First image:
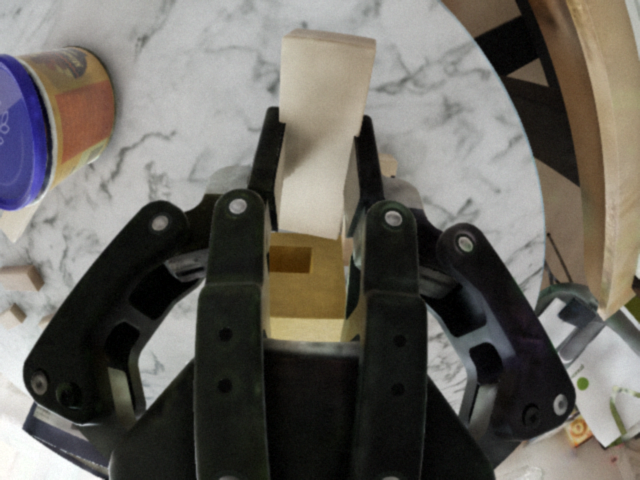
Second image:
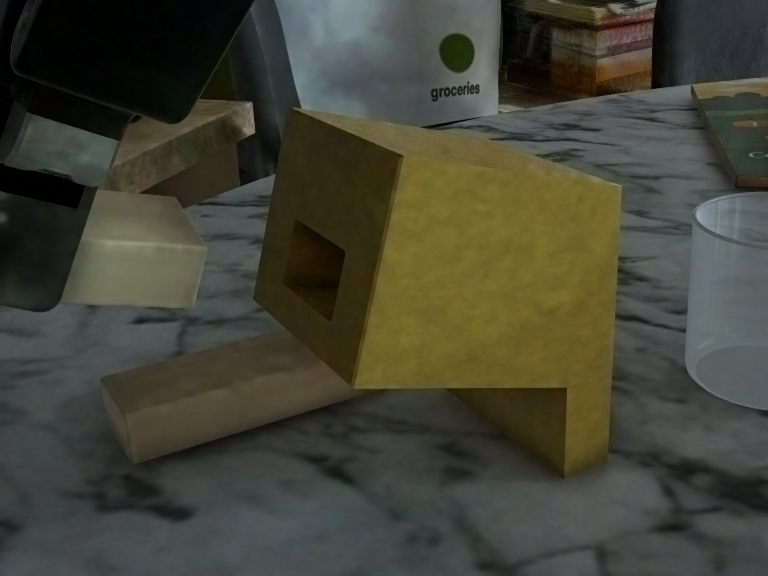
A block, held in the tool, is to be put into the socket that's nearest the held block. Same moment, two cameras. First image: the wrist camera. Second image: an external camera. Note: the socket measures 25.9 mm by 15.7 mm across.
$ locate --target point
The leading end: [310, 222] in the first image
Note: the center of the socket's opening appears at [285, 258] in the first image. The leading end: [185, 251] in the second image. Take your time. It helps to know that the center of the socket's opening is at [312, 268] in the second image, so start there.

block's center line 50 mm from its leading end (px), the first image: [322, 113]
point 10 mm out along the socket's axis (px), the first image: [285, 246]
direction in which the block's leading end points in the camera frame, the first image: [-0.10, 0.64, 0.76]
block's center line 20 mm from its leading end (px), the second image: [91, 245]
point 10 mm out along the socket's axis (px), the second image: [270, 265]
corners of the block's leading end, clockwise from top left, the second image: [176, 195], [209, 247], [194, 309], [163, 254]
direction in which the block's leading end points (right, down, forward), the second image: [0.86, 0.04, 0.51]
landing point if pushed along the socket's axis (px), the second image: [292, 258]
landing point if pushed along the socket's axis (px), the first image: [307, 258]
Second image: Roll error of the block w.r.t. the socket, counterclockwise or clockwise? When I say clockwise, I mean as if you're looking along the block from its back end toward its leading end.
clockwise
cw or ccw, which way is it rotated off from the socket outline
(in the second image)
cw
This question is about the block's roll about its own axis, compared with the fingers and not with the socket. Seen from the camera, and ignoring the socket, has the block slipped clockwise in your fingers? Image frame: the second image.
Yes
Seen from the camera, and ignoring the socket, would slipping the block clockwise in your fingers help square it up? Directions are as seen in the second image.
No
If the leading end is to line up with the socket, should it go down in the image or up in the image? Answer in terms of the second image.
down
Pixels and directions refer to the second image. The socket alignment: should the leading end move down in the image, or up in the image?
down
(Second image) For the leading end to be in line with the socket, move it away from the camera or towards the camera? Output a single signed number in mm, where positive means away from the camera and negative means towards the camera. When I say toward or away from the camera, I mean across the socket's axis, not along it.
-10.3
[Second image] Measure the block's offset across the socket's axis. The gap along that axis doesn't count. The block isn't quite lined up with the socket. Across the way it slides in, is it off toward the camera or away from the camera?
away
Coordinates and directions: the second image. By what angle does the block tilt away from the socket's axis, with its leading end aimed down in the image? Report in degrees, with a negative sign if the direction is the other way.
0
